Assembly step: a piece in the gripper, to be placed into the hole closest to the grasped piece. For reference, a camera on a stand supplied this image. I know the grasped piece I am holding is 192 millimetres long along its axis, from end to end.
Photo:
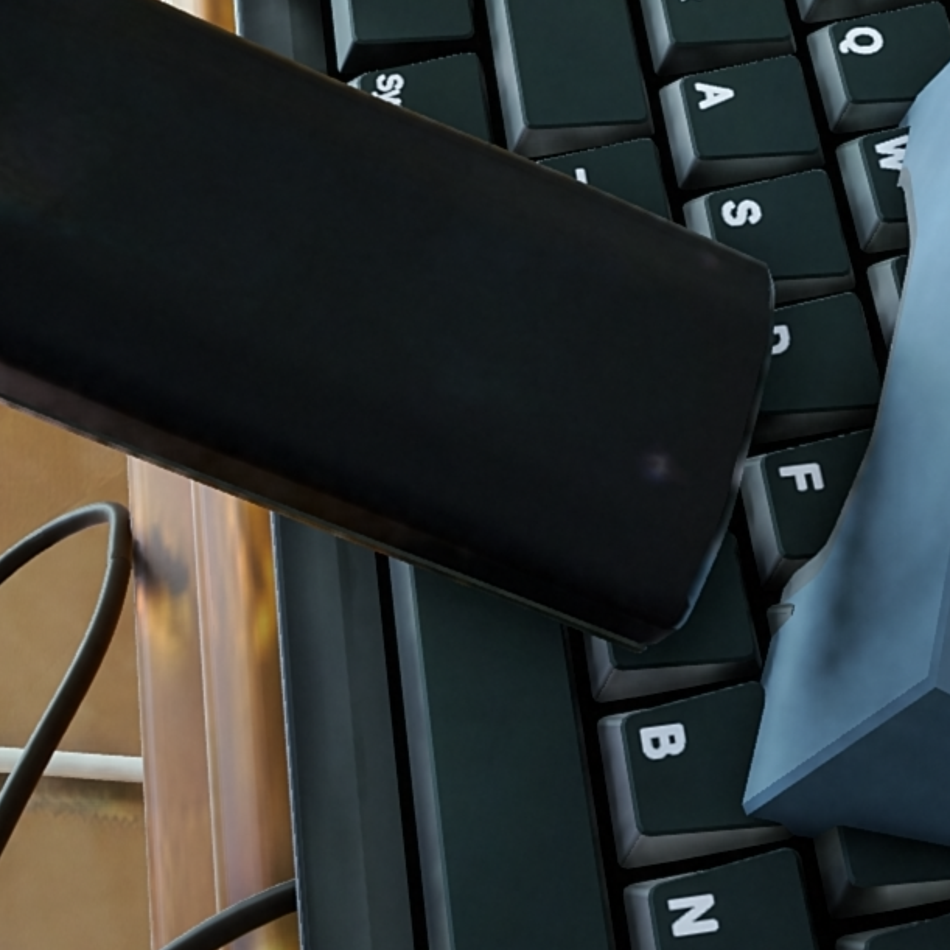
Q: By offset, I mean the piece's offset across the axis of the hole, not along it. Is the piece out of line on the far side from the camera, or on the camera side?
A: On the camera side, 16.1 mm.

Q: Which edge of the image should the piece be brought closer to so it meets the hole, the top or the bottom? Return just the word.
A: top

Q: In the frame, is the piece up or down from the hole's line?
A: It's down from the line in the frame.

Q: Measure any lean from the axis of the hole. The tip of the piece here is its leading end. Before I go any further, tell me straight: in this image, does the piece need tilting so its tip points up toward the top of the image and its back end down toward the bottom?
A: No

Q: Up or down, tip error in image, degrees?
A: Up 2°

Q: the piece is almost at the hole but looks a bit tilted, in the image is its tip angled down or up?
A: its tip is angled up.

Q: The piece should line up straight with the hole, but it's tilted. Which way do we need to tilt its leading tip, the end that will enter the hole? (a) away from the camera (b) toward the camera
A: a

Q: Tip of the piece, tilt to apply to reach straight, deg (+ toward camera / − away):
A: -2°
